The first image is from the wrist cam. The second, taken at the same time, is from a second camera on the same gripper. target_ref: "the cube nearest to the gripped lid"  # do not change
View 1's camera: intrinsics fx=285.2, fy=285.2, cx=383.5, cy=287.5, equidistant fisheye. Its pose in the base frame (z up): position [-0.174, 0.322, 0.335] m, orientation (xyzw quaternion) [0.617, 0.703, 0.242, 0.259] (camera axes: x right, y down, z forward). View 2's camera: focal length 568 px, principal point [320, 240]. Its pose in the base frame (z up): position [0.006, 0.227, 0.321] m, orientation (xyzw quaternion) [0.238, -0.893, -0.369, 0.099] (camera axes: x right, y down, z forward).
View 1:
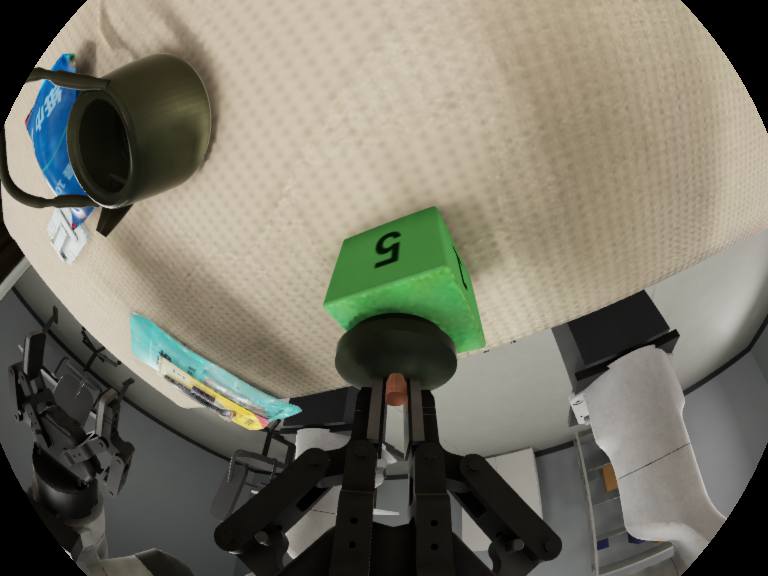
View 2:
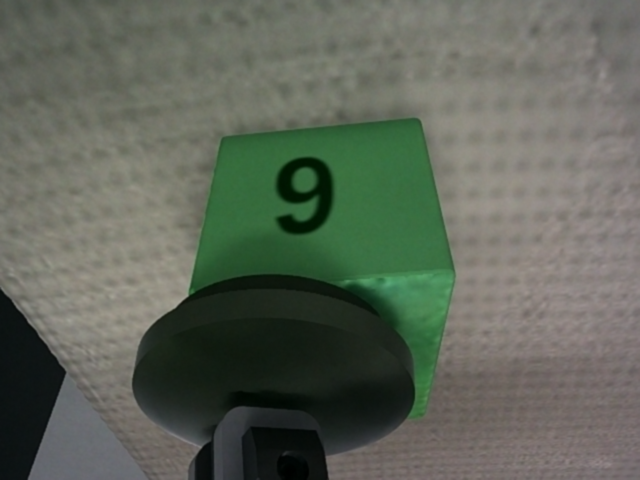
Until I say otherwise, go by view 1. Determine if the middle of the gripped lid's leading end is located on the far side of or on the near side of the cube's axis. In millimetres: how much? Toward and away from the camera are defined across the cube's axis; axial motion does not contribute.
13 mm to the far side
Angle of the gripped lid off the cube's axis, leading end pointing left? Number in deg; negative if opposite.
0.9
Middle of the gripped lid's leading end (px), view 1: [396, 346]
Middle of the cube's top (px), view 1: [410, 330]
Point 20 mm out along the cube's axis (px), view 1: [409, 360]
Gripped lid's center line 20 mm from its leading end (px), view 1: [395, 377]
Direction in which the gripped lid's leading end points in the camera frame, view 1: [0.05, -0.66, 0.75]
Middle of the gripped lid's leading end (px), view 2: [278, 347]
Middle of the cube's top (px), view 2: [315, 366]
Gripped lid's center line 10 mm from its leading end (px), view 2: [276, 382]
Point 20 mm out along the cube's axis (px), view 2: [315, 436]
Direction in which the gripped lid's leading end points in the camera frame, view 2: [0.01, -0.72, 0.70]
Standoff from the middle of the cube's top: 2 mm
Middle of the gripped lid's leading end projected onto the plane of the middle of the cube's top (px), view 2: [278, 341]
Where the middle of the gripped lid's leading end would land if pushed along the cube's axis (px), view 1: [396, 344]
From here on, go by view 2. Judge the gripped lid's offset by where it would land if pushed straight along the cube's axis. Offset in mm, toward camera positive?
11 mm
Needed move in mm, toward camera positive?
-11 mm
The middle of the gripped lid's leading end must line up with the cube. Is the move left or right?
Right
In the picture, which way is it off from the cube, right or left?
left
